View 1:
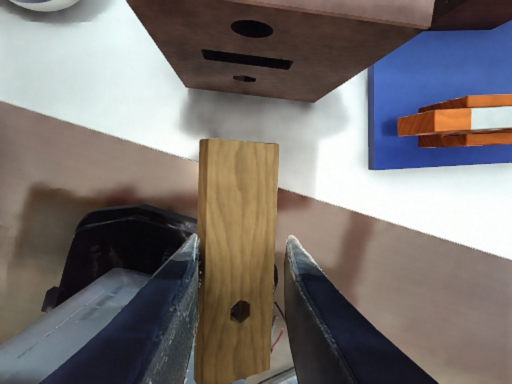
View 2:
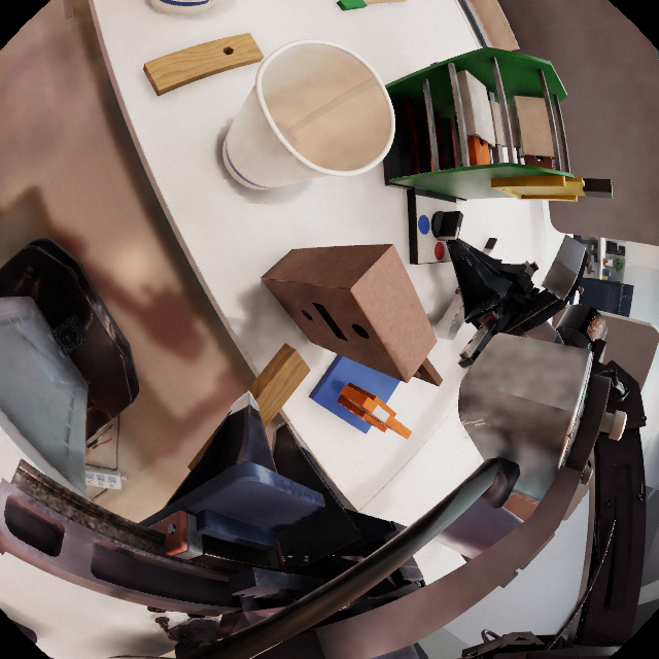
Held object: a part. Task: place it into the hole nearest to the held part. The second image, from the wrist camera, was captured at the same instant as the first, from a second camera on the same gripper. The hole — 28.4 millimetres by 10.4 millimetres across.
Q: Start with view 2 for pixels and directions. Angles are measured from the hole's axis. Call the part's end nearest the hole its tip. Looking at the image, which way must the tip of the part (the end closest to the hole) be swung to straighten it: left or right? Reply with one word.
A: right
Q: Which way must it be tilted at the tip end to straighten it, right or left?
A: right
